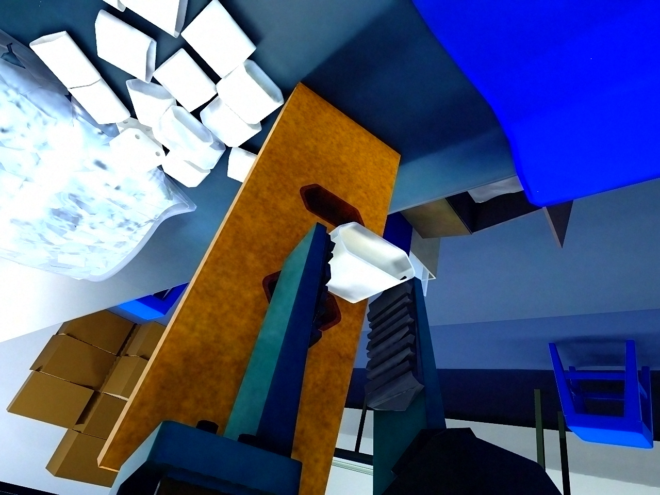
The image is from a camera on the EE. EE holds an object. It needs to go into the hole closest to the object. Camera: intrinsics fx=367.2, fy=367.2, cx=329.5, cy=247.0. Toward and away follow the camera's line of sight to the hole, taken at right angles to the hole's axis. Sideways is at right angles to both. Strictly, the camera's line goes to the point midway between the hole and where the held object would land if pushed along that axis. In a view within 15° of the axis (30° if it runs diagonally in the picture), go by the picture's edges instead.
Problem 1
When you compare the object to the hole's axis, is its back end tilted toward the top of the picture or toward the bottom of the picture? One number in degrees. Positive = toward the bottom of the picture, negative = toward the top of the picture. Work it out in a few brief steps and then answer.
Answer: Leading end at (333, 278)
30 mm back along its center line: (375, 253)
If it were straight, that would be at (376, 254)
The difference has a component of 1.1 px toward the top of the picture
At about 2.79 px/mm, that's 1.1 / 2.79 = 0.4 mm
Its back end leans asin(0.4 / 30) = 1° that way, so its leading end points toward the bottom of the picture
=> -1
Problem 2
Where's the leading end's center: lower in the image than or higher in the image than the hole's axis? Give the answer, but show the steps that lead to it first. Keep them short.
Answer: Leading end at (333, 278), hole at (303, 300)
Gap along the axis ≈ 29.7 mm
Pushed straight in, it lands at (301, 295)
Its miss has a component of 5.1 px toward the top of the picture
Scale that way ≈ 2.06 px/mm
Offset = 5.1 / 2.06 = 2.5 mm
=> higher
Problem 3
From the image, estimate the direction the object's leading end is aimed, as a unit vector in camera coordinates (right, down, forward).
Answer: [-0.50, 0.36, 0.78]
